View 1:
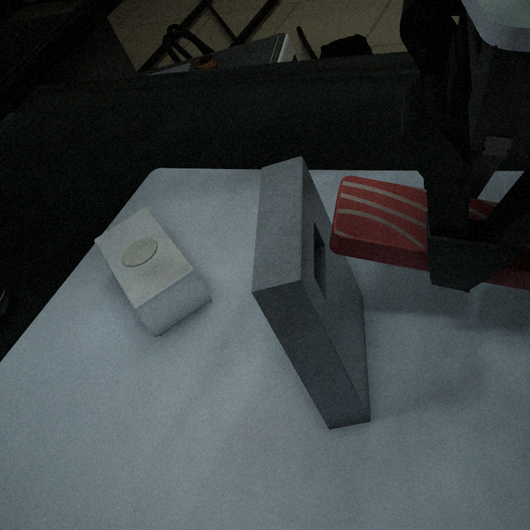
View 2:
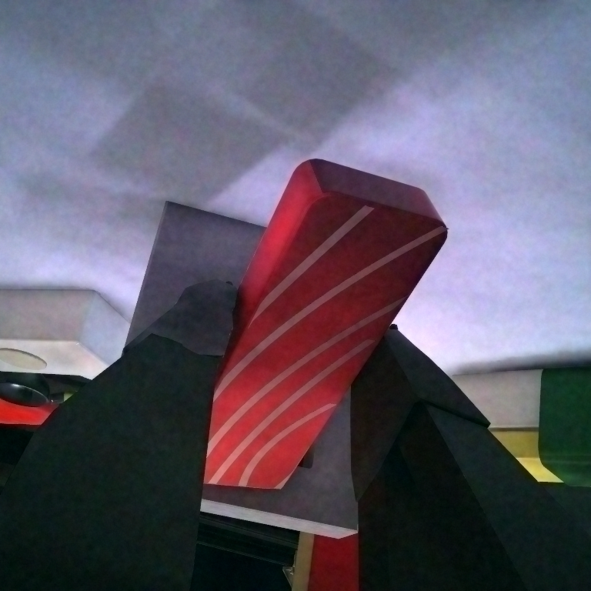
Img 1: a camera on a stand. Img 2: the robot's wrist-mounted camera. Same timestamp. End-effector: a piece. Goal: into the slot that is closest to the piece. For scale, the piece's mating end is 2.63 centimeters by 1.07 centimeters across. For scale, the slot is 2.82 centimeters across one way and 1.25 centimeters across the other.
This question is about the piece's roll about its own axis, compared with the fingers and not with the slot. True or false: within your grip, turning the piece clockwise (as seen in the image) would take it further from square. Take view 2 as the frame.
False
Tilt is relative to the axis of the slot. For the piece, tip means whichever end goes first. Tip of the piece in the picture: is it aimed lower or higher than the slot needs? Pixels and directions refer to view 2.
lower
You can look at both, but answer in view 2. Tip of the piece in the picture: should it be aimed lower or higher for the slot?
higher
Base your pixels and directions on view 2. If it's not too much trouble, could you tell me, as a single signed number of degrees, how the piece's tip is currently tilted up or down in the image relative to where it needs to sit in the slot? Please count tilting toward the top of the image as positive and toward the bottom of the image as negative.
-26°
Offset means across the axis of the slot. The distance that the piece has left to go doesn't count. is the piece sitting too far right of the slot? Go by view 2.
no
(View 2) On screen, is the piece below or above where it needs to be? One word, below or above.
below
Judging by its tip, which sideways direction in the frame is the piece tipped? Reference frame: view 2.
Left
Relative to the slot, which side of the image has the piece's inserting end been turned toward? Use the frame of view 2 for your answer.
Left
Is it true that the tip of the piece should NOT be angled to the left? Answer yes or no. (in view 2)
yes
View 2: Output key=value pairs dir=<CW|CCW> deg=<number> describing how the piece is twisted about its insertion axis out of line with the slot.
dir=CCW deg=12
